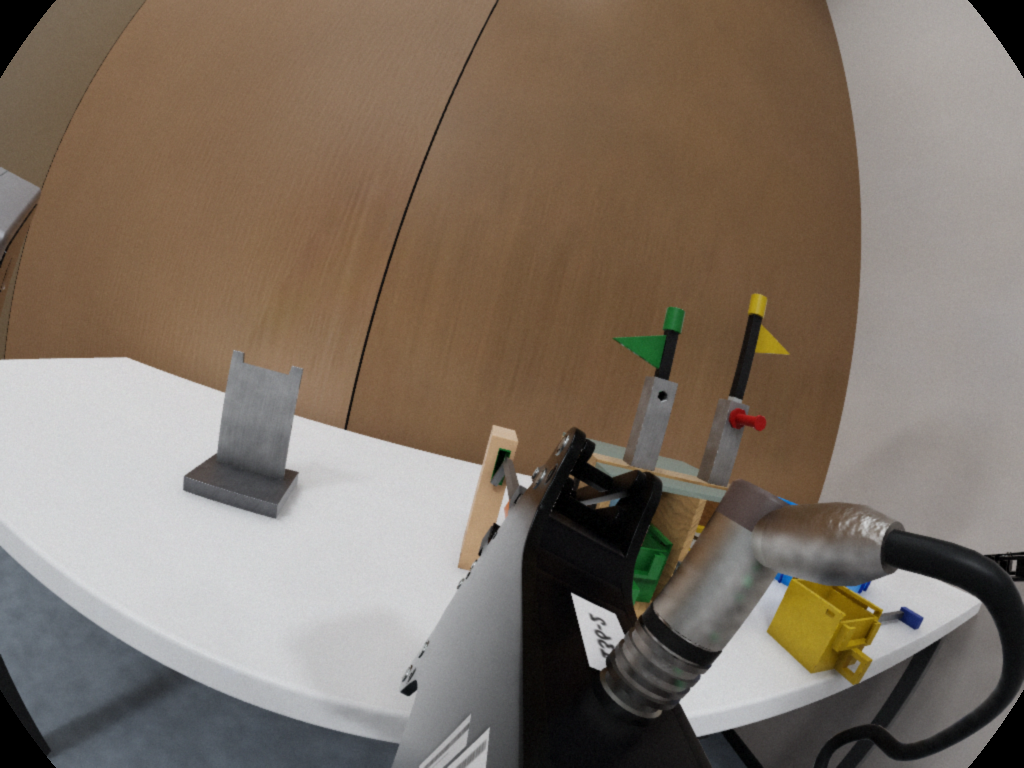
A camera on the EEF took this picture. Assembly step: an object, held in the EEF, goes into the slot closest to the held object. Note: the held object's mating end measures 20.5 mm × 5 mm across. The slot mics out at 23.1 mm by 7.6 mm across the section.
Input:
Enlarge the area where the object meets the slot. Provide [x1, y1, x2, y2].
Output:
[450, 410, 550, 510]
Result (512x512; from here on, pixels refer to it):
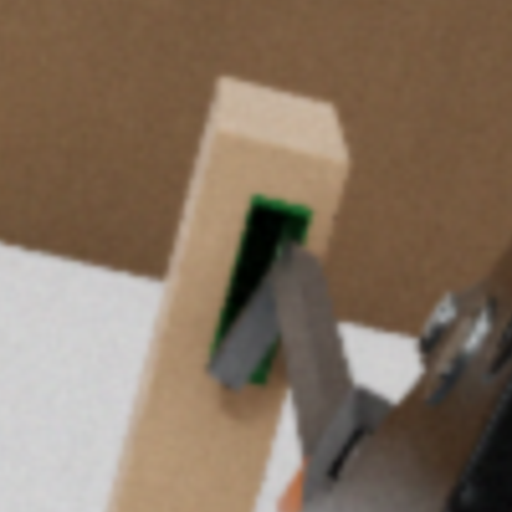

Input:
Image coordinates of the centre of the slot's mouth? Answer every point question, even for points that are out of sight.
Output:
(259, 291)

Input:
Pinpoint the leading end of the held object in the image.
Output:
(263, 312)

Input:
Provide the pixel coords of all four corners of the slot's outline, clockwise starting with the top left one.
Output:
(253, 202), (308, 216), (264, 378), (210, 364)

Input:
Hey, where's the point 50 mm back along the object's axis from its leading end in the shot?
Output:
(278, 419)

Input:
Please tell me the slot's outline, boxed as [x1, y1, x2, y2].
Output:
[210, 202, 308, 378]

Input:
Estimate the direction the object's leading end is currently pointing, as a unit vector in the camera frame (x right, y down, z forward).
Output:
[-0.06, -0.03, 1.00]

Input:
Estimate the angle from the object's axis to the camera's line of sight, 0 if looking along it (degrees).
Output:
14°

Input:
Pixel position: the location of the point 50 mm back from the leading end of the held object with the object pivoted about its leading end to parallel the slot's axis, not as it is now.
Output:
(270, 421)

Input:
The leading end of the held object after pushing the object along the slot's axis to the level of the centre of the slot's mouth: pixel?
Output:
(262, 307)

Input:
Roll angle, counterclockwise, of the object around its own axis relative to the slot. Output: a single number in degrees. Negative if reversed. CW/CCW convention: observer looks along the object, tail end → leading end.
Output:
-18

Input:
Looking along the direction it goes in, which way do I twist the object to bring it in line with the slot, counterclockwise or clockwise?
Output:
Twist it 18° counterclockwise.

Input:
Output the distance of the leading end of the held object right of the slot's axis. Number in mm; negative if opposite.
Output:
0.5

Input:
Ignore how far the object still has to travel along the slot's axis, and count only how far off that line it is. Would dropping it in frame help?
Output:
No

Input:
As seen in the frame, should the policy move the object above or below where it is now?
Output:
Above

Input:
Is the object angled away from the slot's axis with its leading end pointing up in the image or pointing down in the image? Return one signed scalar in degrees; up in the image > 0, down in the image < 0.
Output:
0

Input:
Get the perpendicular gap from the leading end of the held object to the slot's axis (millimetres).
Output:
2.3 mm
